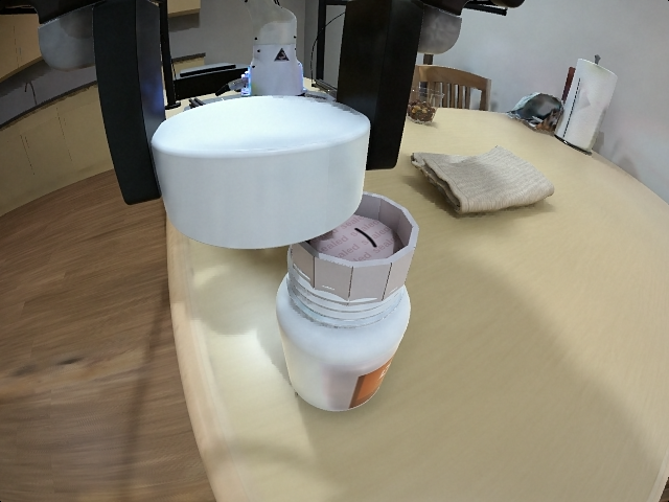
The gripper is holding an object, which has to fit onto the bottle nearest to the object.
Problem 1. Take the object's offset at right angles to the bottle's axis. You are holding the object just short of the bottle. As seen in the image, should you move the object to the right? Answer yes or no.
Yes
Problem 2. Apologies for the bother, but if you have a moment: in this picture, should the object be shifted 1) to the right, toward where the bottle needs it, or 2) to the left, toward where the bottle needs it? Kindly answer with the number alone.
1
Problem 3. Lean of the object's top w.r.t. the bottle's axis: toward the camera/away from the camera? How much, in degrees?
away, 1°
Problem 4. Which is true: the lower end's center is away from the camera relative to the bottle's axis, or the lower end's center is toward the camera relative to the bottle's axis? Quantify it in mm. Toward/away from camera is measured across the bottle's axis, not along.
toward, 10.7 mm
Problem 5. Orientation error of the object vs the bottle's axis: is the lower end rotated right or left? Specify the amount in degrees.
left, 1°
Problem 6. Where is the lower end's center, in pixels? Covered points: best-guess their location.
(263, 186)
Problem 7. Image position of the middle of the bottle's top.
(354, 220)
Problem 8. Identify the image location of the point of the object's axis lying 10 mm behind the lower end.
(260, 144)
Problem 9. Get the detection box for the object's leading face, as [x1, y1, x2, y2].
[167, 151, 361, 250]
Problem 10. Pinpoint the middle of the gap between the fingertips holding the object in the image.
(261, 169)
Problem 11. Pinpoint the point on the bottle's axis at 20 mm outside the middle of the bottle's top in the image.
(361, 156)
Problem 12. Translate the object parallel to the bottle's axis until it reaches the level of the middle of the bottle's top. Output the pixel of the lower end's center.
(269, 244)
